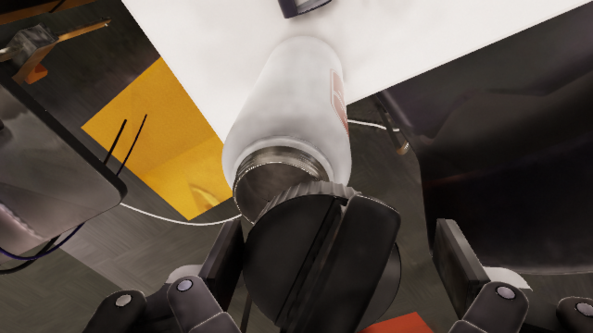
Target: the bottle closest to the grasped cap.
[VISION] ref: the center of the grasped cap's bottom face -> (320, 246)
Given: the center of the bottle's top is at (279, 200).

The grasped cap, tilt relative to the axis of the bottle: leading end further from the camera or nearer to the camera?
Further

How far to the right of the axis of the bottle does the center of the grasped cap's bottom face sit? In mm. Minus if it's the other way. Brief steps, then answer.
Leading end at (320, 246), bottle at (279, 200)
Gap along the axis ≈ 38.1 mm
Pushed straight on, it lands at (322, 197)
Its miss has a component of 41.6 px to the right
Scale that way ≈ 1.66 px/mm
Offset = 41.6 / 1.66 = 25.1 mm
So: 25.1

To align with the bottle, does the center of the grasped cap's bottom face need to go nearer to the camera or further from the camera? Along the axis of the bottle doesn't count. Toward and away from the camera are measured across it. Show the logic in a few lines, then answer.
Leading end at (320, 246), bottle at (279, 200)
Gap along the axis ≈ 38.1 mm
Pushed straight on, it lands at (322, 197)
Its miss has a component of 8.2 px nearer to the camera
Scale that way ≈ 1.28 px/mm
Offset = 8.2 / 1.28 = 6.4 mm
So: Further

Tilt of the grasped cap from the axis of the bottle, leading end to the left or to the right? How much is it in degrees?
Right, 3 deg
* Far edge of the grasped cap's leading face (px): (312, 305)
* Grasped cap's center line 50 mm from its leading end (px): (317, 311)
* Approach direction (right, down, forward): [0.08, -0.56, 0.82]
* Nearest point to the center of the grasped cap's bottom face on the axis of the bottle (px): (270, 249)
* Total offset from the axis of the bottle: 25.8 mm
